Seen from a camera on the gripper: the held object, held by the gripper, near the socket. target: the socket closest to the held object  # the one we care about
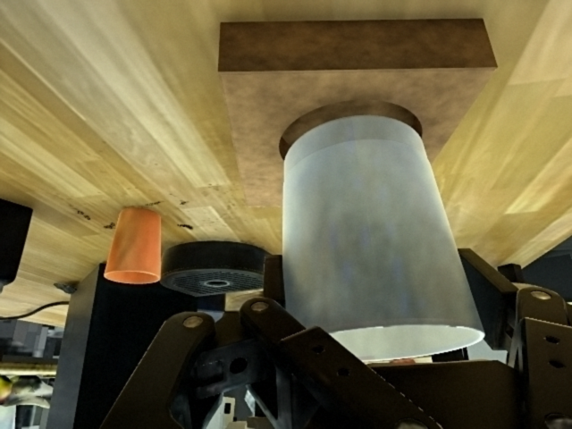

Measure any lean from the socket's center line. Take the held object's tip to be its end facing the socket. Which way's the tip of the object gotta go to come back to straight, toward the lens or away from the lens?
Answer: Toward
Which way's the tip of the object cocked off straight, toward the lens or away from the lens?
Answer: Away
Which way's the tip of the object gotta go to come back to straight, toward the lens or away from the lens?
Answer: Toward
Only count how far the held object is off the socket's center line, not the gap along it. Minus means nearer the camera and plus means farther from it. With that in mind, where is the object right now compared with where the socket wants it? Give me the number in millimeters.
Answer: -4 mm
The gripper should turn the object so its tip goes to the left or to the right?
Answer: So the tip goes to the right.
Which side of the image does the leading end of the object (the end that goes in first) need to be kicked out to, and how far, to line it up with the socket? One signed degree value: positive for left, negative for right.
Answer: -2°
